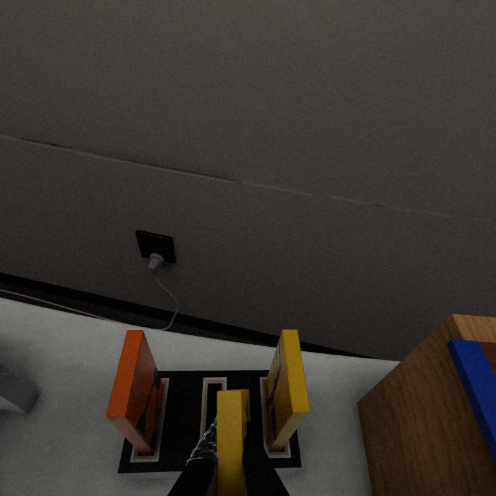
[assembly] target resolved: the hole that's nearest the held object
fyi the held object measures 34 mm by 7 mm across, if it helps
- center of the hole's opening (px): (213, 415)
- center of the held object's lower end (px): (243, 424)
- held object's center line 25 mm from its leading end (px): (241, 430)
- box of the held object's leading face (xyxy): [236, 388, 251, 463]
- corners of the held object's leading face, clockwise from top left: (236, 389), (249, 388), (251, 462), (237, 463)
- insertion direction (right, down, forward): [-0.07, 0.68, 0.73]
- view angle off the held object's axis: 6 degrees
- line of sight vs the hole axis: 14 degrees
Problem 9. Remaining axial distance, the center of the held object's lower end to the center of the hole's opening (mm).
Can't tell exactly from nearly end-on: about 0 to 17 mm. A look from the side would settle it.
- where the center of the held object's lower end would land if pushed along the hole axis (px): (242, 428)
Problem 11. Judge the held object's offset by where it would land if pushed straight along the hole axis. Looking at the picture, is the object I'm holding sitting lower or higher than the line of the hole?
lower
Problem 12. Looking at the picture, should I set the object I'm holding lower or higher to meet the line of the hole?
higher
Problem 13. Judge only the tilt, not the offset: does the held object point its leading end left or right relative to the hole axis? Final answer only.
right
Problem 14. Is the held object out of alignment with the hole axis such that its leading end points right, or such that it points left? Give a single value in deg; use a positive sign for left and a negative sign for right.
-6
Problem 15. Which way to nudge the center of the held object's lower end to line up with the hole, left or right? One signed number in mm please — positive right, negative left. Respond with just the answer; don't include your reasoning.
-16.4
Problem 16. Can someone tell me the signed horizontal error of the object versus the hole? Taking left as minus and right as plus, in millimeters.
+16.4 mm
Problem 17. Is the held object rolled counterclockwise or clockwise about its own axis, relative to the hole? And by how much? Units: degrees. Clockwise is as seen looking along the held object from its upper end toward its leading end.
0 degrees
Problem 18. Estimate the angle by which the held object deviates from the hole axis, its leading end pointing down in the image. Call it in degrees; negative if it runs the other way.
-18
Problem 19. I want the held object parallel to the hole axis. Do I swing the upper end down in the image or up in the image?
up
